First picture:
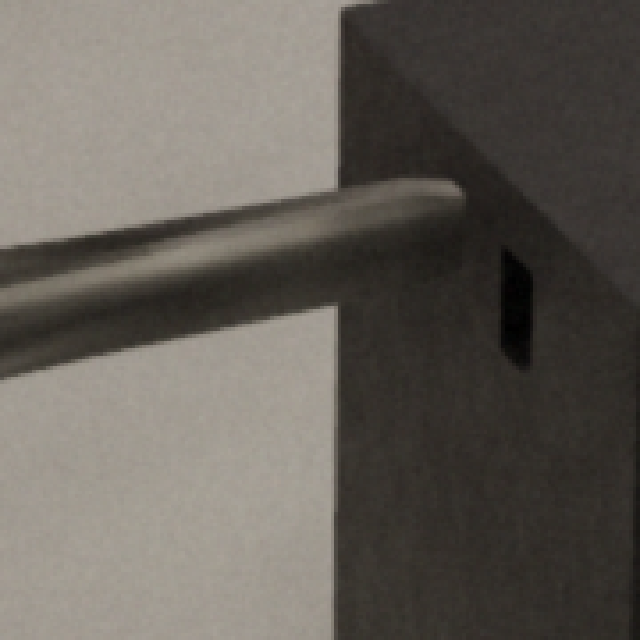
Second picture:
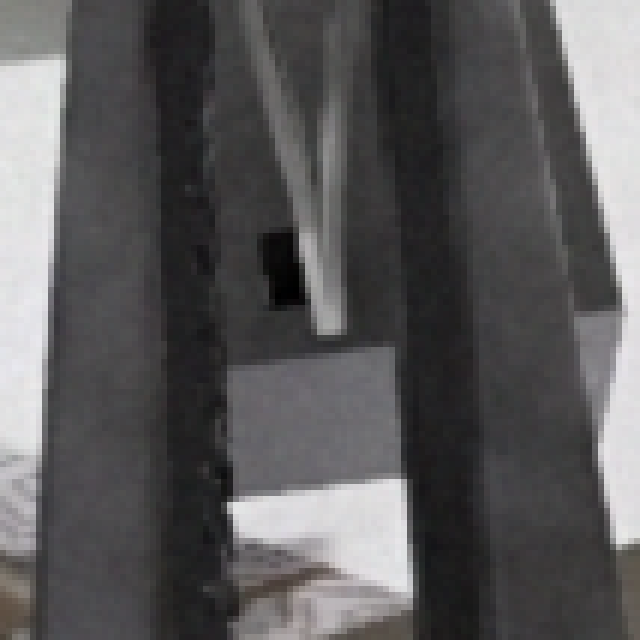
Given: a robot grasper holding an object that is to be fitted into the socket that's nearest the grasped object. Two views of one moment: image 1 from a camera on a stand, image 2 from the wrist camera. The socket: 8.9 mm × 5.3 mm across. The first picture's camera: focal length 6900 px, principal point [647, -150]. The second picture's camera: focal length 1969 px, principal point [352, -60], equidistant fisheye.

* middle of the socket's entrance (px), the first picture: [516, 312]
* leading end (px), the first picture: [457, 223]
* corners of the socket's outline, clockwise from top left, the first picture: [502, 244], [533, 274], [530, 381], [500, 350]
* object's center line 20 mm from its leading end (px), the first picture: [205, 273]
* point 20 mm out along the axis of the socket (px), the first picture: [267, 364]
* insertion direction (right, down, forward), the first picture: [0.90, -0.16, 0.41]
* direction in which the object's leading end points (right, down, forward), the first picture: [0.90, -0.16, 0.40]
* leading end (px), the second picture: [328, 306]
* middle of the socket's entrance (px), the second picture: [287, 268]
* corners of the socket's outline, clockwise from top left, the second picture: [256, 233], [307, 226], [319, 303], [267, 310]
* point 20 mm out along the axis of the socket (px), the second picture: [272, 176]
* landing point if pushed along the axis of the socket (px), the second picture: [330, 319]
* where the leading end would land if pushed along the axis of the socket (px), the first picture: [498, 215]

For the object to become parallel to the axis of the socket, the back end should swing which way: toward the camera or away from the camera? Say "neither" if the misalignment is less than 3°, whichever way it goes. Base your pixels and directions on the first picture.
neither

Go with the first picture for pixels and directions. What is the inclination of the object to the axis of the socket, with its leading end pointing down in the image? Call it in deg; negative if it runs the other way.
0

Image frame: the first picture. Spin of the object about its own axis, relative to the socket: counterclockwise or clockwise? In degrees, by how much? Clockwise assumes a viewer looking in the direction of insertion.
4° clockwise

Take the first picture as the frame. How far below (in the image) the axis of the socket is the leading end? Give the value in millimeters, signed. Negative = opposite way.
-7.3

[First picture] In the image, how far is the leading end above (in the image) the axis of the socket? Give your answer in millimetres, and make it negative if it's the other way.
7.3
